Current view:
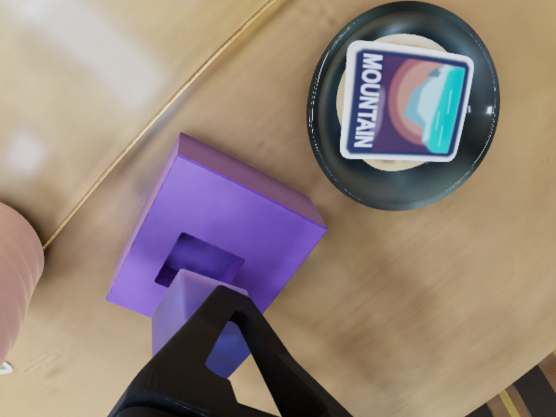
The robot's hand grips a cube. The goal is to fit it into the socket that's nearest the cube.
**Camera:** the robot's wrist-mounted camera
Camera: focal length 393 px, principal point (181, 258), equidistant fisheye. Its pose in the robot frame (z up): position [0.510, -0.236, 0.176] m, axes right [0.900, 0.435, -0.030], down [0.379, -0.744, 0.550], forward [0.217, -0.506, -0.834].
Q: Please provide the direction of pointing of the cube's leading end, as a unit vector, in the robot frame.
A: [-0.12, 0.02, -0.99]
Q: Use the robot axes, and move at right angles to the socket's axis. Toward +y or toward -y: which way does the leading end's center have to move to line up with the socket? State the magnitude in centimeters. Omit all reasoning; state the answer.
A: 0.02 cm +y
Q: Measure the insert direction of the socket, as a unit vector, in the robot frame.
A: [0.00, 0.00, -1.00]
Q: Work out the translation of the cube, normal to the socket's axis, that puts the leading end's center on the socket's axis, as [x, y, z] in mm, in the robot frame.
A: [0.3, 0.2, 0.0]
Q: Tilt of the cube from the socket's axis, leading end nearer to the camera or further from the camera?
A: nearer
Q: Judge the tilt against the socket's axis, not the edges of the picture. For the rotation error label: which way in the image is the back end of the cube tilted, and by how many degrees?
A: Right, 5°
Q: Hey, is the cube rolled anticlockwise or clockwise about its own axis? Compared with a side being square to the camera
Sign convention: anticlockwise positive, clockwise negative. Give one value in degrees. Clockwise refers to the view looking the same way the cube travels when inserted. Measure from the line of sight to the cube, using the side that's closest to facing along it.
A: -34
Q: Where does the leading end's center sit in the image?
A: (198, 303)
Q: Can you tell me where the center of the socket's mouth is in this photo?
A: (199, 271)
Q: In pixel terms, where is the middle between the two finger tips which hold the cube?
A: (213, 319)
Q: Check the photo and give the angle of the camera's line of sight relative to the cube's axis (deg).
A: 45
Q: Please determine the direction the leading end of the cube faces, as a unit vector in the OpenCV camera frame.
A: [-0.07, -0.61, 0.79]
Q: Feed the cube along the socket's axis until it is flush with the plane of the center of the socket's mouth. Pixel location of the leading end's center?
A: (198, 271)
